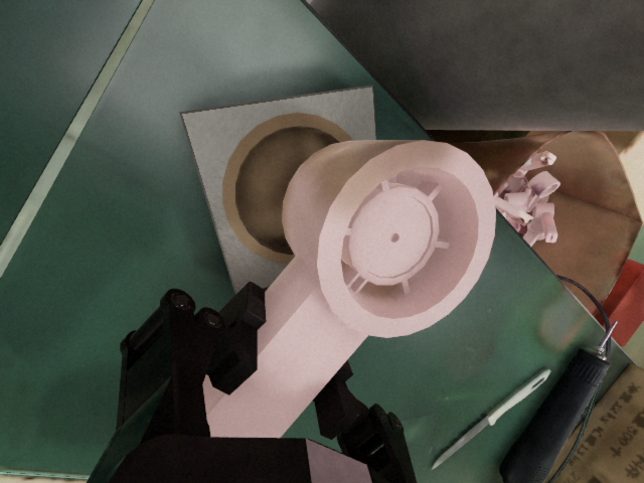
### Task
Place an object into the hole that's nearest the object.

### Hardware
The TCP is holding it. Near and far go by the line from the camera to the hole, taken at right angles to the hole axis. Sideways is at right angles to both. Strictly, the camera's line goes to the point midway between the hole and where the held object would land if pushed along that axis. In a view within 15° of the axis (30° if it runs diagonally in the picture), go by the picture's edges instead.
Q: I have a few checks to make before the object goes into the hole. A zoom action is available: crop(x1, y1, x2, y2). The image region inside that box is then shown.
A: crop(200, 0, 520, 320)
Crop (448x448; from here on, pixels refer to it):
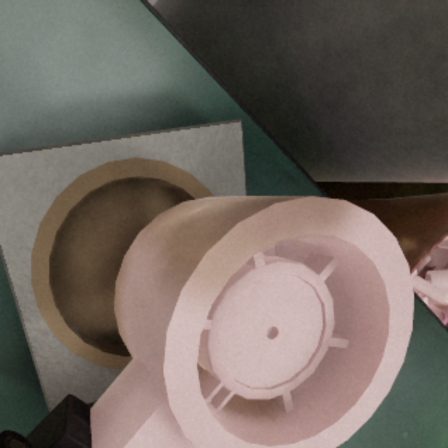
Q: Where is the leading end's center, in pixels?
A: (208, 298)
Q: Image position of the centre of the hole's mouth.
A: (141, 272)
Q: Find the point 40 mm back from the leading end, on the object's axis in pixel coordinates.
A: (279, 336)
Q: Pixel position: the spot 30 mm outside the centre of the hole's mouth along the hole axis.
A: (172, 292)
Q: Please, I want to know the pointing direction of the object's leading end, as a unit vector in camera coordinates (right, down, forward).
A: [-0.32, -0.30, 0.90]
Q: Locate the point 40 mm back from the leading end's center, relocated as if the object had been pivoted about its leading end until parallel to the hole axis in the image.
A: (286, 340)
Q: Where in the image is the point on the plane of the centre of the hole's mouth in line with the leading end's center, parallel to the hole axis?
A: (172, 278)
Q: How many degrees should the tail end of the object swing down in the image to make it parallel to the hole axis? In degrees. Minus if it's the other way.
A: 0
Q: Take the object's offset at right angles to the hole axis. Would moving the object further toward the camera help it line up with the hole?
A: Yes
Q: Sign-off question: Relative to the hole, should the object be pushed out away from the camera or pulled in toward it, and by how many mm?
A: In toward the camera, 11.9 mm
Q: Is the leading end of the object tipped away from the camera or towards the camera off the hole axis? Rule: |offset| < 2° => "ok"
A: away
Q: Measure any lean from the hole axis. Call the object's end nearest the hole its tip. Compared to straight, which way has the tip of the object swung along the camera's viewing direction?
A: Away from the camera
